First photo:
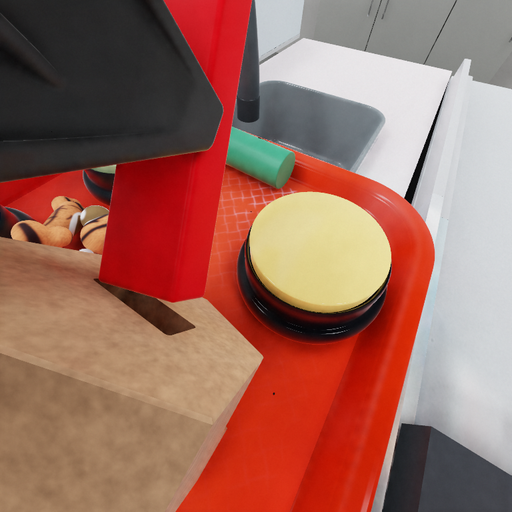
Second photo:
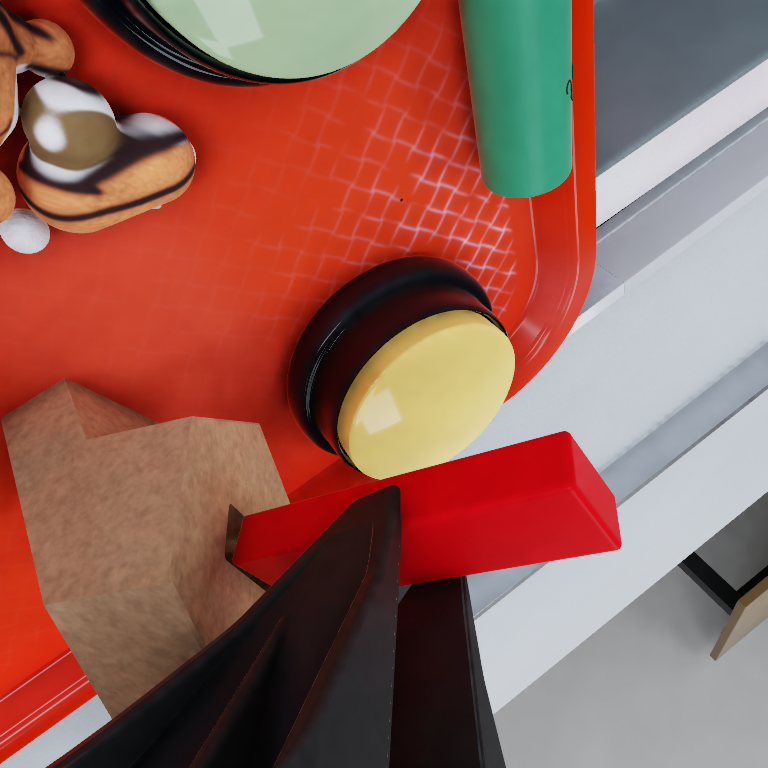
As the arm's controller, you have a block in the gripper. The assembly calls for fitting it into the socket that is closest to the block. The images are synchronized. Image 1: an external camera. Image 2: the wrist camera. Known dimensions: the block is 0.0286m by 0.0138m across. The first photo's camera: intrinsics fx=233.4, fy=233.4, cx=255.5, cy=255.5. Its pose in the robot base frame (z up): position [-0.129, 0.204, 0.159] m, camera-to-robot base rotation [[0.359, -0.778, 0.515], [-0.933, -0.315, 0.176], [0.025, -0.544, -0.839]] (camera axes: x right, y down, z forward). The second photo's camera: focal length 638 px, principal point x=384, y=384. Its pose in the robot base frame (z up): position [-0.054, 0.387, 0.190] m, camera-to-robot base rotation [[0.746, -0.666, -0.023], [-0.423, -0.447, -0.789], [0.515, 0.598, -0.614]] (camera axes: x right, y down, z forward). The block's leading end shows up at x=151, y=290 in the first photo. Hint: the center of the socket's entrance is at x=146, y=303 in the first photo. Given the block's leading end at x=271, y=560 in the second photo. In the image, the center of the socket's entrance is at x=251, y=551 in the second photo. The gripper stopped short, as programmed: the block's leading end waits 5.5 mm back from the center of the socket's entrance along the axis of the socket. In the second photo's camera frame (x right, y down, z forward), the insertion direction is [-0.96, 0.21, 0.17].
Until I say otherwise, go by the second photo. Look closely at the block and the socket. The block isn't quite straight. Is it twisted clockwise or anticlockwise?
clockwise

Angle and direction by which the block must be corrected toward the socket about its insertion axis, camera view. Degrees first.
6° counterclockwise

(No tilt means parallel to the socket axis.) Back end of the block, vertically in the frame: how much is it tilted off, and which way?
2°, up

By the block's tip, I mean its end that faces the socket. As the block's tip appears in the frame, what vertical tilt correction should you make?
Tip tilted up
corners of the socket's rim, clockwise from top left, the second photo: x=229, y=502, x=274, y=545, x=272, y=596, x=224, y=558
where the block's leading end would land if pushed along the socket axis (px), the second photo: x=253, y=563

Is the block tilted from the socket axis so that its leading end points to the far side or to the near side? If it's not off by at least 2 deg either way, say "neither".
far side

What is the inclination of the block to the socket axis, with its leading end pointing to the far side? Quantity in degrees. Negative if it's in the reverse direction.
+20
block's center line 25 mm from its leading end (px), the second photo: x=344, y=545
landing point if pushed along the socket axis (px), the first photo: x=142, y=306

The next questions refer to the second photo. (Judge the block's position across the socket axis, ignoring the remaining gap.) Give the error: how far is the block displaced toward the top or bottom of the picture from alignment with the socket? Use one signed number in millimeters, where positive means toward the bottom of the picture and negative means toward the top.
+3.4 mm

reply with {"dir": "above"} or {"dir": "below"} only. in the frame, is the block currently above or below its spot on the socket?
{"dir": "below"}
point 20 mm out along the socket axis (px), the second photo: x=320, y=539
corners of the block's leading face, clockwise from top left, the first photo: x=95, y=281, x=136, y=279, x=205, y=298, x=172, y=304

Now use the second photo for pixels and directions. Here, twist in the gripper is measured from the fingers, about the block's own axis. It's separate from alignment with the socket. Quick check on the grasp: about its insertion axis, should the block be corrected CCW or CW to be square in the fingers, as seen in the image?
CW

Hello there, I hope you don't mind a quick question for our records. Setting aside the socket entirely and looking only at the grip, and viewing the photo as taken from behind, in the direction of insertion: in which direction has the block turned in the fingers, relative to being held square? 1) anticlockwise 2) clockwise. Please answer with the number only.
1
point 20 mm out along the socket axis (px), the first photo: x=178, y=246
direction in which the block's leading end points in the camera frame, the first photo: [-0.16, 0.99, 0.01]
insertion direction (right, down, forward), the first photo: [-0.49, 0.87, -0.02]

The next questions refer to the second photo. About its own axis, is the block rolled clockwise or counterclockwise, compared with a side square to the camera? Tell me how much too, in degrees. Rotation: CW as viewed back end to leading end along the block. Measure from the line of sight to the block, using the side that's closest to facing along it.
32 deg clockwise
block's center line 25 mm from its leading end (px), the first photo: x=165, y=205

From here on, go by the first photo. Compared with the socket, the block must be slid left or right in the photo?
Right

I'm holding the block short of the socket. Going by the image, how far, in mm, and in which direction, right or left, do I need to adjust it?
0.7 mm, right
